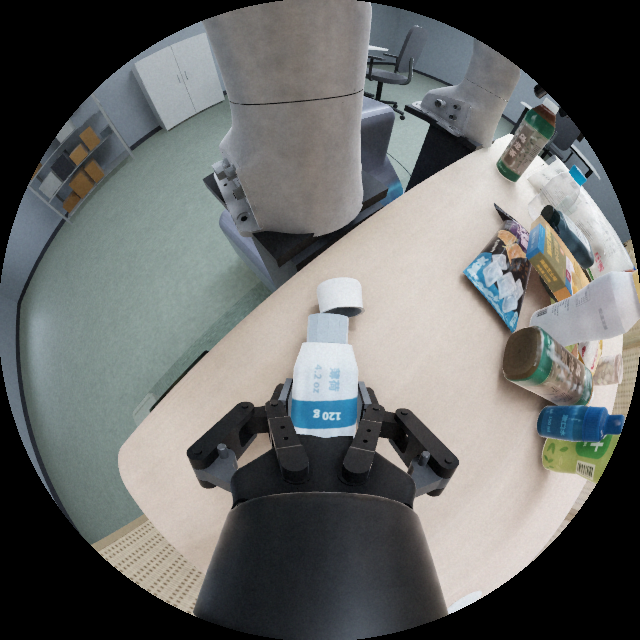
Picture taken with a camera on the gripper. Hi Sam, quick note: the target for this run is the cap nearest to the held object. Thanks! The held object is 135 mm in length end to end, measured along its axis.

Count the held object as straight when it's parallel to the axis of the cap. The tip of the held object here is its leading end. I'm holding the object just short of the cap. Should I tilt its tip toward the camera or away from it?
Away from the camera.
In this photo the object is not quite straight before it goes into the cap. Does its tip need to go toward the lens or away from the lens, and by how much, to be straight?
Away from the lens, 4°
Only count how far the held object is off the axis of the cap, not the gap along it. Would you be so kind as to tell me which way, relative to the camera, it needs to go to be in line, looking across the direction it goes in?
Away from the camera
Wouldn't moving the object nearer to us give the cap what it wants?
No
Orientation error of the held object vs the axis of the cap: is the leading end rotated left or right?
right
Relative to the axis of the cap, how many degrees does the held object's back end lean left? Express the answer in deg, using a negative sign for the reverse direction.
8
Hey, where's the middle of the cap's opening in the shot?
[341, 313]
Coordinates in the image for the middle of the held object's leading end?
[328, 317]
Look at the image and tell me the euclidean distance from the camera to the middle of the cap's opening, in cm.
18.9 cm
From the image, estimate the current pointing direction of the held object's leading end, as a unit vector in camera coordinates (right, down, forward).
[0.05, -0.98, 0.17]
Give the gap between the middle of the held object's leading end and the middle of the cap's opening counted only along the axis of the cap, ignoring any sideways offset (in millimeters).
5
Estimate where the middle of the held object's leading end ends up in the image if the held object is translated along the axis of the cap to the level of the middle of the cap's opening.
[327, 311]
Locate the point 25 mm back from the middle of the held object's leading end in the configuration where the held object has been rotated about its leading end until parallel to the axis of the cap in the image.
[331, 347]
